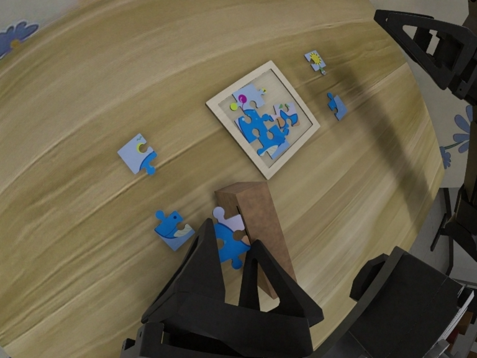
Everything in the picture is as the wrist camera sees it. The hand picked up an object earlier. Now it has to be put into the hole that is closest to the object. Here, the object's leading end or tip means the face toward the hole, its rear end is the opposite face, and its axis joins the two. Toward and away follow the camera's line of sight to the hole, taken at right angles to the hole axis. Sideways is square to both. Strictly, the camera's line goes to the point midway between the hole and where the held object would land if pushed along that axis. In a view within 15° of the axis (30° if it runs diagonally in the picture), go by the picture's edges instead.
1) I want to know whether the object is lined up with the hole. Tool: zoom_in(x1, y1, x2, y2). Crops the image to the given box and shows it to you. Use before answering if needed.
zoom_in(150, 150, 300, 300)
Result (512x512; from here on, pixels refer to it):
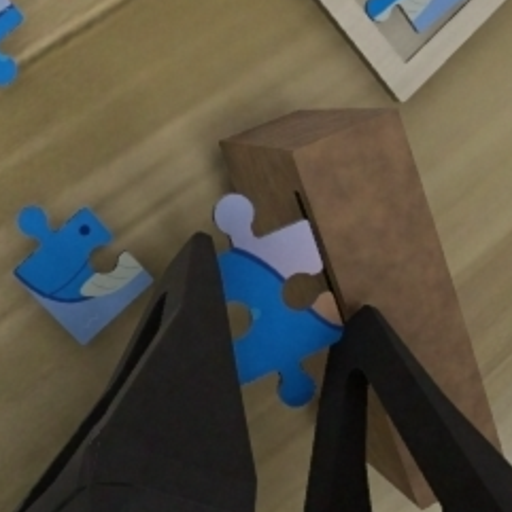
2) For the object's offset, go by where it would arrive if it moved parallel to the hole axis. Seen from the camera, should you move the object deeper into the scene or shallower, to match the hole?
Deeper
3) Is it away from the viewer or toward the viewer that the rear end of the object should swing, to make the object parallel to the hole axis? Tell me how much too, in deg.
away, 1°
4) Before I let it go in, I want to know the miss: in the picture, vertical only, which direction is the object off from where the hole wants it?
Up
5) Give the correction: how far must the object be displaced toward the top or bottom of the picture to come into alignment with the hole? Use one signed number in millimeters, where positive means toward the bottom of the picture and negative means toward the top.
+4.1 mm
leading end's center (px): (325, 278)
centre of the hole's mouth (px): (333, 294)
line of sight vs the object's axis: 73°
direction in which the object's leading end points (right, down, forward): [0.88, -0.32, 0.35]
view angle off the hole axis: 74°
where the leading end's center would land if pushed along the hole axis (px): (336, 273)
